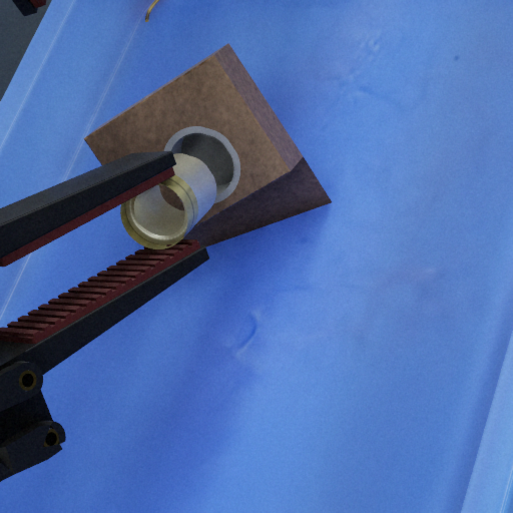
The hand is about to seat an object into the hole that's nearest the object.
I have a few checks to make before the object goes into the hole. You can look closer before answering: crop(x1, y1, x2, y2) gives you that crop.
crop(110, 80, 290, 260)
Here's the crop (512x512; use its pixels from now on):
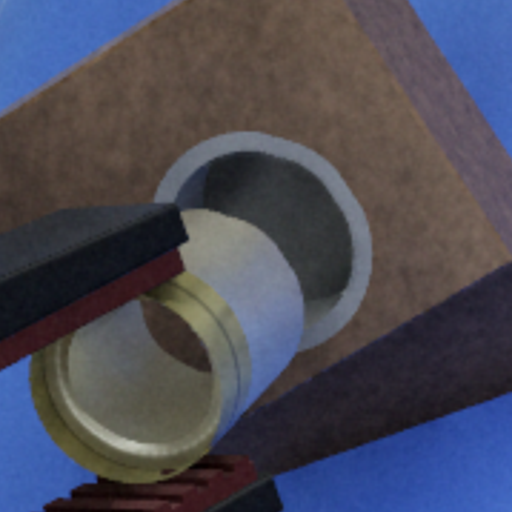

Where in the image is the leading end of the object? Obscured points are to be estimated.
[211, 302]

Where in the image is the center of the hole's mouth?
[259, 244]

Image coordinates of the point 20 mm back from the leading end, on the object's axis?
[154, 358]

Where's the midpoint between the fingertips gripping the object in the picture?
[148, 371]

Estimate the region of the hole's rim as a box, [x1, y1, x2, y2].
[167, 150, 352, 336]

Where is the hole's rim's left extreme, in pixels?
[167, 235]

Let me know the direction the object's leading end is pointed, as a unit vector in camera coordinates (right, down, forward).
[0.28, -0.36, 0.89]

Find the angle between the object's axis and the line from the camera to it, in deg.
27

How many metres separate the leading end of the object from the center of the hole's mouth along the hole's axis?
0.0263 m

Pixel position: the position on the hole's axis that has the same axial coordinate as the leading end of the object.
[190, 313]

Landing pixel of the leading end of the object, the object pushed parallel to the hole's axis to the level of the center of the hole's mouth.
[279, 233]

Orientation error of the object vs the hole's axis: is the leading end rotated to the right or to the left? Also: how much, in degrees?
0 deg

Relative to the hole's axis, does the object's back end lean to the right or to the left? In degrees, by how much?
0 deg

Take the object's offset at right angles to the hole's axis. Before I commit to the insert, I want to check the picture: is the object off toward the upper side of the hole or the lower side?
It's off toward the upper side in the picture.
